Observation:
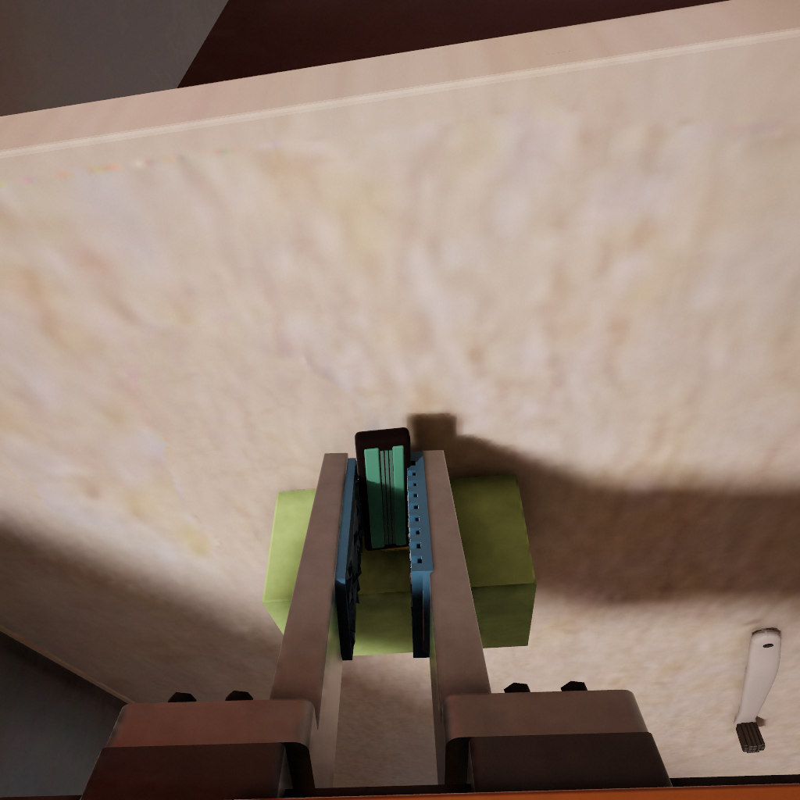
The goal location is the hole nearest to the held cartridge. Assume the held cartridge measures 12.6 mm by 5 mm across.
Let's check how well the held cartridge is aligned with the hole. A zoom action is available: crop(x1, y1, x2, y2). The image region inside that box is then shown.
crop(290, 410, 490, 610)
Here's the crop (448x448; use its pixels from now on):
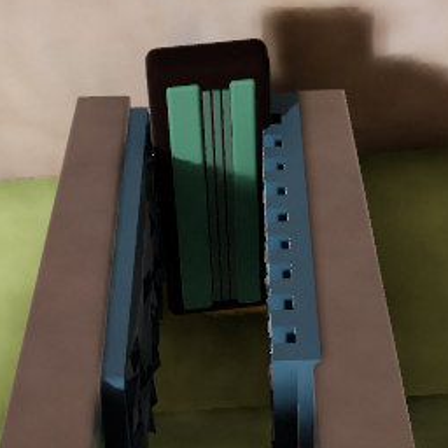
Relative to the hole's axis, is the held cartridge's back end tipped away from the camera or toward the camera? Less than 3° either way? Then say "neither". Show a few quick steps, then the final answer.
If it were straight, the held cartridge would be seen about 29° from end-on
It's seen about 37° from end-on
Its back end leans 37 - 29 = 8° away from the camera, so its leading end points toward the camera
So: away
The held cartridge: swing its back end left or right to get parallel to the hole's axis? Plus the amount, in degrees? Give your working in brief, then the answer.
Leading end at [219, 298]
30 mm back along its center line: [210, 122]
If it were straight, that would be at [184, 157]
The difference has a component of 32.5 px right
At about 9.6 px/mm, that's 32.5 / 9.6 = 3.4 mm
Its back end leans asin(3.4 / 30) = 7° that way, so its leading end points left
So: left, 7°
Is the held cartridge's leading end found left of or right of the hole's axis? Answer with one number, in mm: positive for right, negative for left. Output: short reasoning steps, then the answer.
Leading end at [219, 298], hole at [253, 289]
Gap along the axis ≈ 3.4 mm
Pushed straight in, it lands at [223, 312]
Its miss has a component of 35.0 px left
Scale that way ≈ 8.19 px/mm
Offset = 35.0 / 8.19 = 4.3 mm
So: -4.3
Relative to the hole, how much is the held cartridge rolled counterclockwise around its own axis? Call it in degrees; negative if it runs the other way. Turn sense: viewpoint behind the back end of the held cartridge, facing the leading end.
7
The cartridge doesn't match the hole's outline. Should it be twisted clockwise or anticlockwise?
clockwise
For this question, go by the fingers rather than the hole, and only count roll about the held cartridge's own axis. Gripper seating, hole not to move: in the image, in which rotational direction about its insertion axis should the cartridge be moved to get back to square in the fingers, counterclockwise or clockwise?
Clockwise
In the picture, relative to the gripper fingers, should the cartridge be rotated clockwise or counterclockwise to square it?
It should be rotated clockwise.
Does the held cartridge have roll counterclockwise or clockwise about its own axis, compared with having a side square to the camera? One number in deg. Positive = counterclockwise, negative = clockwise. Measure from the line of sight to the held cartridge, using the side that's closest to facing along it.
4
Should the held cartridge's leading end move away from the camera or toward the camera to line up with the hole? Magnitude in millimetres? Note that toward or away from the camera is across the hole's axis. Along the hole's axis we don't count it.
away, 2.1 mm
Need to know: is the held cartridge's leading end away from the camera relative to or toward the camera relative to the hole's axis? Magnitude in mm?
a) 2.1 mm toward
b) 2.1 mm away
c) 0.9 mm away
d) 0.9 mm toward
a
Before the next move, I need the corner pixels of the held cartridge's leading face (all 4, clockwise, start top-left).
[165, 289], [269, 277], [274, 308], [168, 320]
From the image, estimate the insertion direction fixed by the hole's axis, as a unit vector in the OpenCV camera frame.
[0.11, 0.66, 0.74]
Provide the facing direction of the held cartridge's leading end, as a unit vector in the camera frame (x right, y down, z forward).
[0.02, 0.77, 0.64]
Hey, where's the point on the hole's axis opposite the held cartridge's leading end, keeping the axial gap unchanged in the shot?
[250, 275]
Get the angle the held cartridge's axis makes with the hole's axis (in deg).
10°
